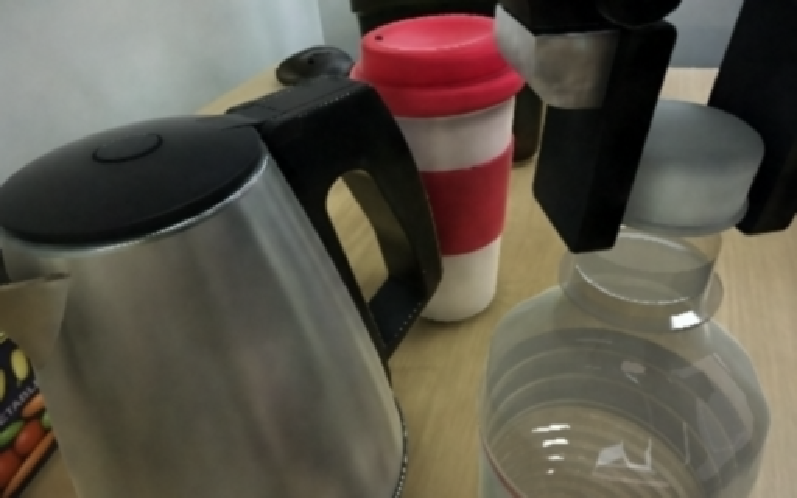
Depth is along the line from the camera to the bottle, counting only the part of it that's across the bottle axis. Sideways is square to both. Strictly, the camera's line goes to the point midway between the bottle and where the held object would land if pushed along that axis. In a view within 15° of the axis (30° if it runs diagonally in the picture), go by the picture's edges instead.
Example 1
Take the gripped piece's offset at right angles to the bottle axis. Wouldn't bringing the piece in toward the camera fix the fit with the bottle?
Yes
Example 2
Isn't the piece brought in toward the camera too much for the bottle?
No
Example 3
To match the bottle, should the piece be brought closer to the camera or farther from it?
Closer
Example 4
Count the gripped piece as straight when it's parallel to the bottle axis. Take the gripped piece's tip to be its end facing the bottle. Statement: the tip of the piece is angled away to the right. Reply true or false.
false
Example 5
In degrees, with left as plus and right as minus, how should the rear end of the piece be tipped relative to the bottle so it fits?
+5°
